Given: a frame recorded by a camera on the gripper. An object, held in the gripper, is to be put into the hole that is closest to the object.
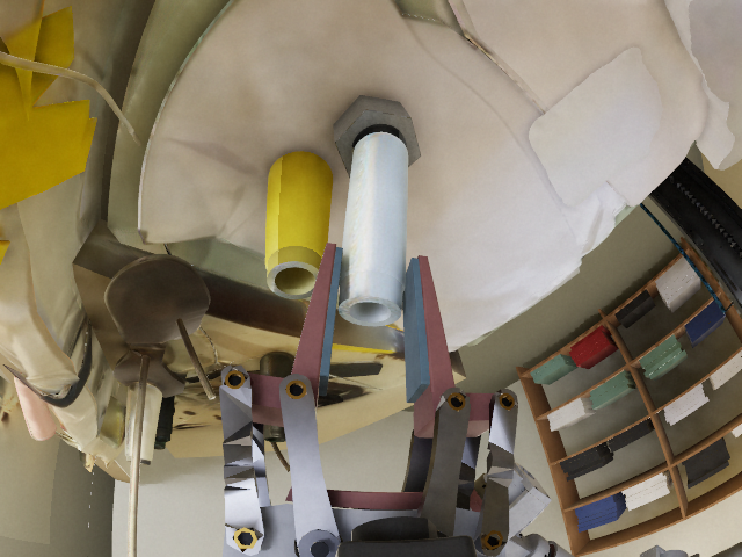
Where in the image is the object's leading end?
[380, 153]
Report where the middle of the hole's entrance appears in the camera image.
[379, 149]
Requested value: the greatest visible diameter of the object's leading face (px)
52 px
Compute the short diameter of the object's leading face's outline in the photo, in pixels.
42 px
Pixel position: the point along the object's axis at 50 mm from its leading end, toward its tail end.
[377, 202]
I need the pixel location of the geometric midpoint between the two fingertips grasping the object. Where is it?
[374, 268]
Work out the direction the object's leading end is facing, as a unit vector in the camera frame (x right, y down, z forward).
[0.06, -0.82, 0.56]
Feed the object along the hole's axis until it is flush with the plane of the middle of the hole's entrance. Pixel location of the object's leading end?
[379, 150]
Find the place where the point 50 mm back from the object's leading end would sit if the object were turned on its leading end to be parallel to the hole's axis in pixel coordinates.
[395, 192]
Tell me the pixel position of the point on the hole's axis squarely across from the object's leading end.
[380, 152]
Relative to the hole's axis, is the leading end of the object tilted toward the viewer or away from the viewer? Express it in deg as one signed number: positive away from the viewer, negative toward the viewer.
-3.9
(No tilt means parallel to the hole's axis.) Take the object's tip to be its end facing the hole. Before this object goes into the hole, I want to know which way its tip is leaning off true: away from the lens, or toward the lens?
Toward the lens
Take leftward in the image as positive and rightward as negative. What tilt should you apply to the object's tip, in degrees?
12.8°
